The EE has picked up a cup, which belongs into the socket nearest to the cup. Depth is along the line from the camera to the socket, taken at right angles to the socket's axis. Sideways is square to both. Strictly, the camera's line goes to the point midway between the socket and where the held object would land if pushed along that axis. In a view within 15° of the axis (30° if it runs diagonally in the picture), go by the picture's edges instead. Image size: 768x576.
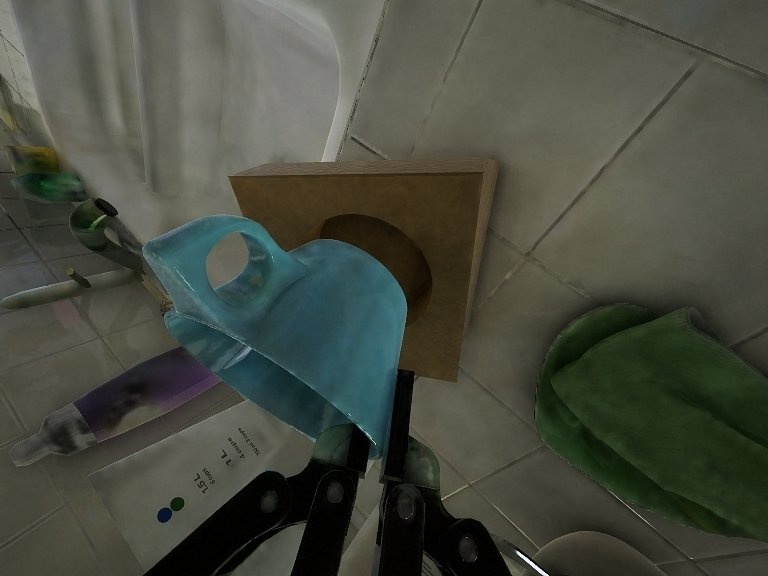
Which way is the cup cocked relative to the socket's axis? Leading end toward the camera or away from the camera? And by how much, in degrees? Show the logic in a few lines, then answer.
Leading end at [351, 289]
50 mm back along its center line: [293, 366]
If it were straight, that would be at [307, 360]
The difference has a component of 15.4 px away from the camera
At about 1.3 px/mm, that's 15.4 / 1.3 = 11.8 mm
Its back end leans asin(11.8 / 50) = 14° that way, so its leading end points toward the camera
Answer: Toward, 14°
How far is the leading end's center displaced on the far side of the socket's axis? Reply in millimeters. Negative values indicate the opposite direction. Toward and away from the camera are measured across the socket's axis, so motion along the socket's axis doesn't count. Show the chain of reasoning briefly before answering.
Leading end at [351, 289], socket at [363, 281]
Gap along the axis ≈ 12.2 mm
Pushed straight in, it lands at [358, 277]
Its miss has a component of 0.8 px toward the camera
Scale that way ≈ 1.33 px/mm
Offset = 0.8 / 1.33 = 0.6 mm
Answer: -0.6
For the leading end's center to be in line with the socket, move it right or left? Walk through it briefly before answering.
Leading end at [351, 289], socket at [363, 281]
Gap along the axis ≈ 12.2 mm
Pushed straight in, it lands at [358, 277]
Its miss has a component of 5.7 px left
Scale that way ≈ 1.72 px/mm
Offset = 5.7 / 1.72 = 3.3 mm
Answer: Right
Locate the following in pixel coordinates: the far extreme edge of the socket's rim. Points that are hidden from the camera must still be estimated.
[338, 321]
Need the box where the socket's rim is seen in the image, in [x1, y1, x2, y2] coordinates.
[300, 213, 432, 332]
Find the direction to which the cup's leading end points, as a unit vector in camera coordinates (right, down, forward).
[0.42, -0.66, 0.62]
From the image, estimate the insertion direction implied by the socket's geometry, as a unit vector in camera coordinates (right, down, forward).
[0.26, -0.56, 0.78]
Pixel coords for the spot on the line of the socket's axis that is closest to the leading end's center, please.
[355, 293]
